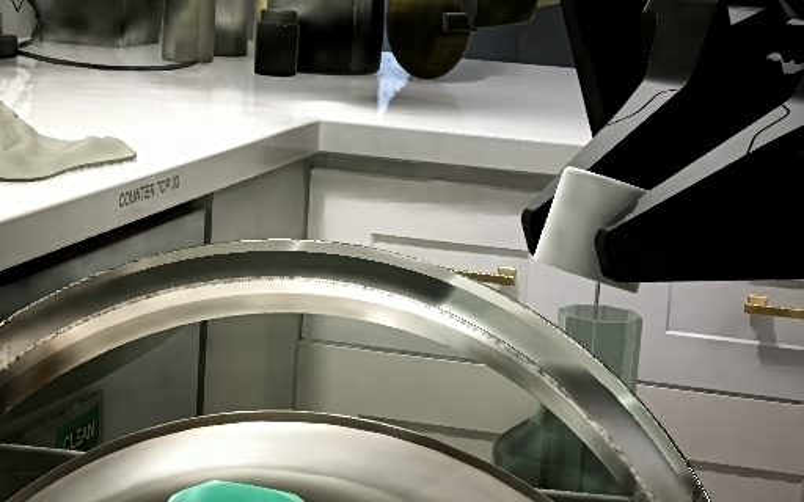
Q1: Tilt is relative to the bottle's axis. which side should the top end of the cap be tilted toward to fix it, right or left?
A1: left
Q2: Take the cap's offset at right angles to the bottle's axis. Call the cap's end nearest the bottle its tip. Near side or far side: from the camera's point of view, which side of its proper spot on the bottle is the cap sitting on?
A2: Near side
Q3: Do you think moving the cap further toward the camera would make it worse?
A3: Yes
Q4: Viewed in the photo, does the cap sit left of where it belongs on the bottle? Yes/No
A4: Yes
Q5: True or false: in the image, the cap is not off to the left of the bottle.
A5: False
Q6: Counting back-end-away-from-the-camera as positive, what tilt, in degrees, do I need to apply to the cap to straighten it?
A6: -10.3 degrees
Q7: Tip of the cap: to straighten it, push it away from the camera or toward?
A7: Away
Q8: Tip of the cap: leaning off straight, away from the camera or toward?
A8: Toward
